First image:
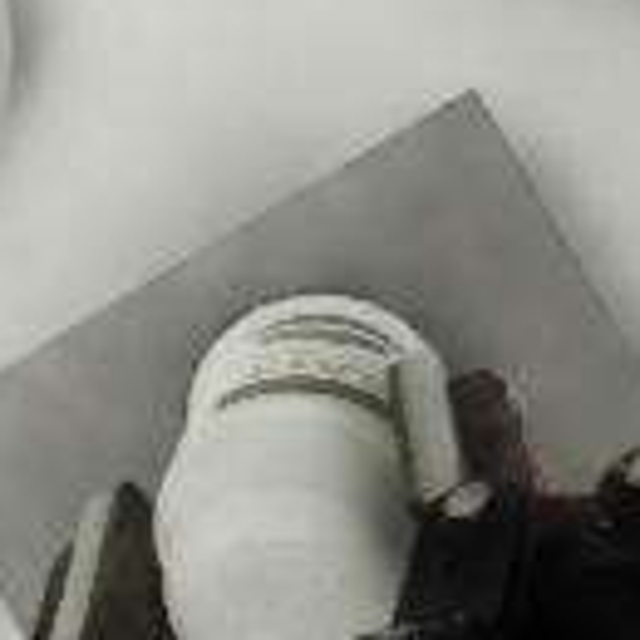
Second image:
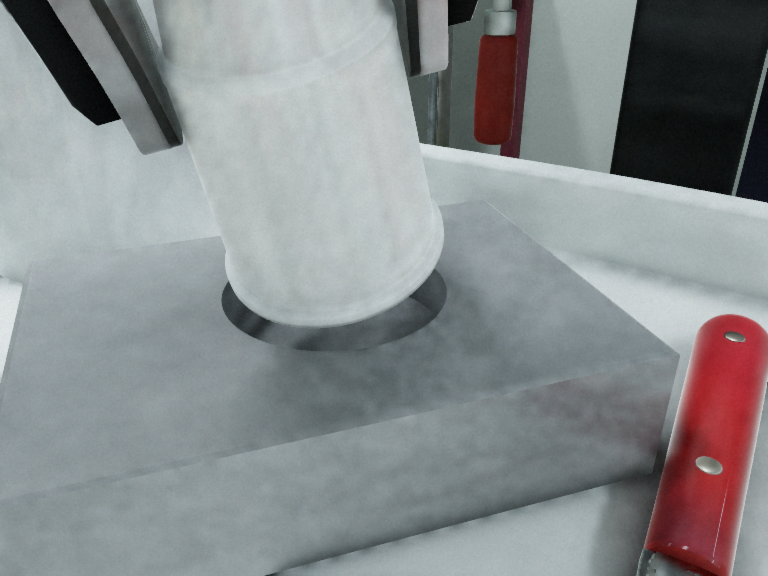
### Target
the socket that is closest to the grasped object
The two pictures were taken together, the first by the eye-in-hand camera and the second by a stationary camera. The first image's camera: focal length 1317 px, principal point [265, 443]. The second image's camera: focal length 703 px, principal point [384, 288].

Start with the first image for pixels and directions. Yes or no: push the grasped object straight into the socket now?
No. Swing the grasped object's tail end 5° right and 19° toward the top of the picture, pivoting on its leading end. Then guide it straight in.
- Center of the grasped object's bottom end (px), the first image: [321, 426]
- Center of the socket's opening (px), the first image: [317, 423]
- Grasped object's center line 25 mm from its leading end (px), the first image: [310, 478]
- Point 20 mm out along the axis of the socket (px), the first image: [319, 422]
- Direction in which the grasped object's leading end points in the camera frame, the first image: [0.11, -0.33, 0.94]
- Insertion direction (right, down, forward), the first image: [0.03, -0.01, 1.00]
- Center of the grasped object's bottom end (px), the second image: [335, 245]
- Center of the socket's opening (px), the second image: [335, 288]
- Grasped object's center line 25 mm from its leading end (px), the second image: [307, 146]
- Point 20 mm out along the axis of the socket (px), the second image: [331, 202]
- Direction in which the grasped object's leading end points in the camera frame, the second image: [0.15, 0.68, 0.72]
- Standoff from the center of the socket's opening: 10.7 mm
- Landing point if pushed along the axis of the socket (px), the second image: [337, 290]
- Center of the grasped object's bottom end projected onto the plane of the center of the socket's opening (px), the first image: [321, 426]
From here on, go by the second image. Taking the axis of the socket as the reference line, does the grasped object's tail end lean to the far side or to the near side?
Near side
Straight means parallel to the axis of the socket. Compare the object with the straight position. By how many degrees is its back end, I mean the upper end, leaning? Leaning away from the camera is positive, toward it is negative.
-17°
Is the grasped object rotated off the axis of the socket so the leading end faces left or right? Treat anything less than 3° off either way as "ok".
Right
